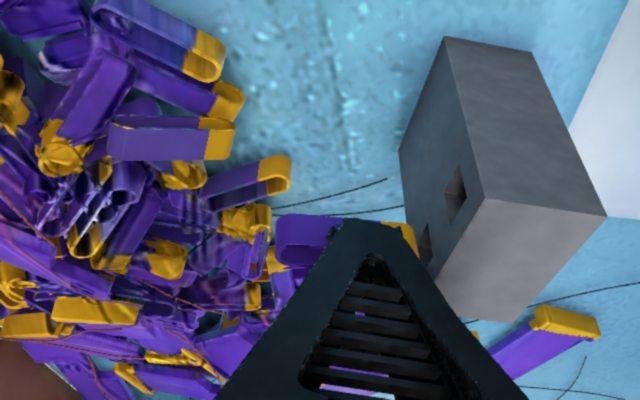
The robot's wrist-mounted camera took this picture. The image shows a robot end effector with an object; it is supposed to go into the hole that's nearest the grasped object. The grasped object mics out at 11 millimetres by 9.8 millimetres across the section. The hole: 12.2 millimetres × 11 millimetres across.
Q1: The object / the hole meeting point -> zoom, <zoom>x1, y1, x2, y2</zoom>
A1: <zoom>240, 140, 470, 370</zoom>
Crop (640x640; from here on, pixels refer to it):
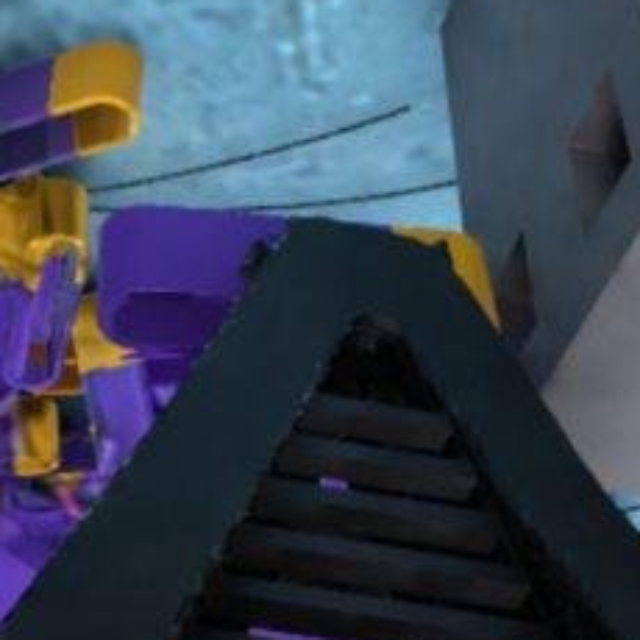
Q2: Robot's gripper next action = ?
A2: Swing the object's rear end 3° up in the image and 3° away from the camera, pivoting on its leading end. Move the object 3.0 mm away from the camera. Then push it straight in.
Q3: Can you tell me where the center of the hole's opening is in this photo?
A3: (511, 308)
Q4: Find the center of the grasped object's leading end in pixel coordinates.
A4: (489, 305)
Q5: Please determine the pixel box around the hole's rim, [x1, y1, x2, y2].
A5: [489, 229, 536, 386]
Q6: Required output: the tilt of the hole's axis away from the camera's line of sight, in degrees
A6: 71°
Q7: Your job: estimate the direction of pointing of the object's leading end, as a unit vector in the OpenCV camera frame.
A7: [0.98, 0.09, 0.17]
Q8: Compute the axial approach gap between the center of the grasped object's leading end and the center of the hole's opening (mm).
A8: 3.4 mm
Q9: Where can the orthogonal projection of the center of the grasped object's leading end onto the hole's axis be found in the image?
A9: (480, 303)
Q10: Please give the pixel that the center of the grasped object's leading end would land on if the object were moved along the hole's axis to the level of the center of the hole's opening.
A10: (521, 309)
